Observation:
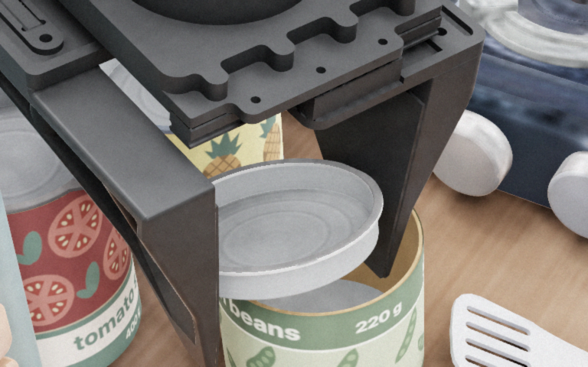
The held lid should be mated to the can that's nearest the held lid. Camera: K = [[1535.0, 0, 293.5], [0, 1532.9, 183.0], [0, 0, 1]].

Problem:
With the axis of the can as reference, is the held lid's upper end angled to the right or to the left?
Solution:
left
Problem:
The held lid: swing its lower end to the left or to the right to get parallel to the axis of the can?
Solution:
left
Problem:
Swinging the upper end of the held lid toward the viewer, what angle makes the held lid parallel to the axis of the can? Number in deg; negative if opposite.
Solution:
14
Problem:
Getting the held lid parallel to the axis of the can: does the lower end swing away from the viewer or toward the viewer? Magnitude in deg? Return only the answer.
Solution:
14° away
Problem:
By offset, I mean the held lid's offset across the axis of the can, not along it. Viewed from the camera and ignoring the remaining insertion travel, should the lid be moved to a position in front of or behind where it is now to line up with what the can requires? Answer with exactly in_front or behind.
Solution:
behind
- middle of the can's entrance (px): (316, 237)
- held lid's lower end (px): (276, 244)
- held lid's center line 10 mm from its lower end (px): (271, 214)
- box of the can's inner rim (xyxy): [214, 170, 418, 312]
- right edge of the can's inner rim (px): (419, 230)
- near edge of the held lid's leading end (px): (276, 299)
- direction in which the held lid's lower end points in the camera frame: [0.15, 0.87, 0.46]
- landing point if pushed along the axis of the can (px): (278, 267)
